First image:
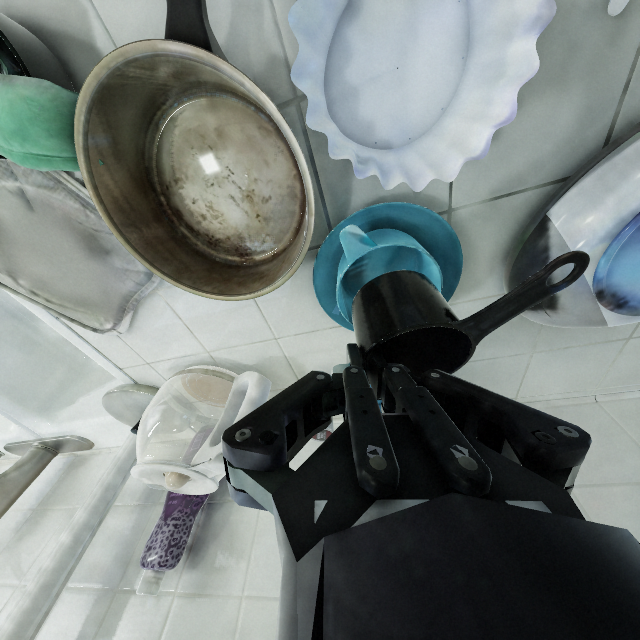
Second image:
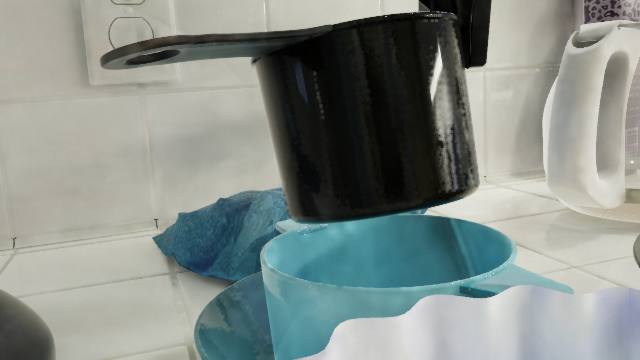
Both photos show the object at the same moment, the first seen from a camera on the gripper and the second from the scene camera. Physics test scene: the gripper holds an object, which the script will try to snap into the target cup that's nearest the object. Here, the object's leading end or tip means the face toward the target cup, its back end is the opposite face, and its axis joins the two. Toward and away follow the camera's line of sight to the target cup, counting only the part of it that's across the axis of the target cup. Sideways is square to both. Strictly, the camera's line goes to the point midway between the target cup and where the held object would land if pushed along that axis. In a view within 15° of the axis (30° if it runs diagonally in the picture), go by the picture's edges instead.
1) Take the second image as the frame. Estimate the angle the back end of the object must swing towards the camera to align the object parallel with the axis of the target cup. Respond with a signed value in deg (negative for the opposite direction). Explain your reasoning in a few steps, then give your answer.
If it were straight, the object would be seen about 77° from end-on
It's seen about 84° from end-on
Its back end leans 84 - 77 = 7° farther from the camera, so its leading end points closer to the camera
Final answer: 7
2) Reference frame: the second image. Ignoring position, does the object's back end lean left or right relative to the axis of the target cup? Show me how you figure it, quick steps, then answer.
Leading end at (383, 206)
50 mm back along its center line: (360, 72)
If it were straight, that would be at (377, 68)
The difference has a component of 17.7 px left
At about 2.8 px/mm, that's 17.7 / 2.8 = 6.3 mm
Its back end leans asin(6.3 / 50) = 7° that way, so its leading end points right
Final answer: Left
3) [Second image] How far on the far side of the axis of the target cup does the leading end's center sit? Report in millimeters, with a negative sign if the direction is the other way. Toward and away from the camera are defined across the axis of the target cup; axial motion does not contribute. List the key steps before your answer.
The second image: leading end at (383, 206), target cup at (384, 244)
The first image: leading end at (391, 302), target cup at (388, 294)
Let g be the gap along the axis, d the offset away from the second image's camera, and s the offset to the right in the second image
s ≈ 0.3 mm
In the second image it looks 13.8 mm out along the axis: 0.96 g + 0.29 d = 13.8
In the first image it looks 0.4 mm across the axis (right is positive): -0.53 d - 0.85 s = 0.4
Solving: g = 14.7 mm, d = -1.2 mm
Final answer: -1.2
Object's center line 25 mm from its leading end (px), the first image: (400, 324)
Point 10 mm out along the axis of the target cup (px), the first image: (390, 300)
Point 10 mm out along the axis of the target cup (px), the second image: (383, 218)
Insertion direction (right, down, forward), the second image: [0.06, 0.98, 0.17]
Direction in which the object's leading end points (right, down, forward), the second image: [0.18, 0.98, 0.04]
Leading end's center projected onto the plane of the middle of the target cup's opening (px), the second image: (385, 245)
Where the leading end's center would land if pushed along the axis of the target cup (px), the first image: (388, 293)
